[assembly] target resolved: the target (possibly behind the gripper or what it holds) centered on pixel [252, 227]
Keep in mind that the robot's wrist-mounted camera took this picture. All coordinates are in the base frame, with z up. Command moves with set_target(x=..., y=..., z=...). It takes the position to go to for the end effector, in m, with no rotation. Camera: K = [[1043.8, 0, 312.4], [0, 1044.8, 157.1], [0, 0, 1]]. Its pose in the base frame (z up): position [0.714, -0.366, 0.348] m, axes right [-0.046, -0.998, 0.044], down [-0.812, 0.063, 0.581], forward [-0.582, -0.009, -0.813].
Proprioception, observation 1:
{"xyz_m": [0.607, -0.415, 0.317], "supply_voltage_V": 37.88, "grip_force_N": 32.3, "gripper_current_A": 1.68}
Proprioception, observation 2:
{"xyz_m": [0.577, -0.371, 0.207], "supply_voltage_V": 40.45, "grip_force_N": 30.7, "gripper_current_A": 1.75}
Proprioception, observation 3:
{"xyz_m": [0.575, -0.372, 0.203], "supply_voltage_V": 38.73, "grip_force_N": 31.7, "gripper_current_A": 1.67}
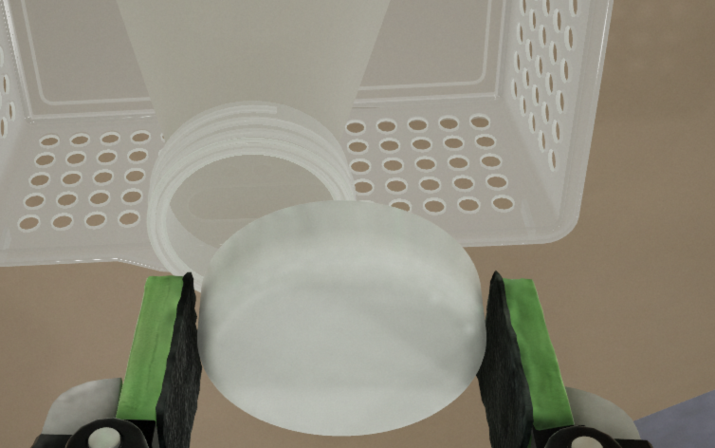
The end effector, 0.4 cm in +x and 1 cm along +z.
set_target(x=0.579, y=-0.372, z=0.213)
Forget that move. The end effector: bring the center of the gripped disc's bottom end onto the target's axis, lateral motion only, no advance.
set_target(x=0.570, y=-0.355, z=0.203)
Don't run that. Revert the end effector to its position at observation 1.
set_target(x=0.607, y=-0.415, z=0.317)
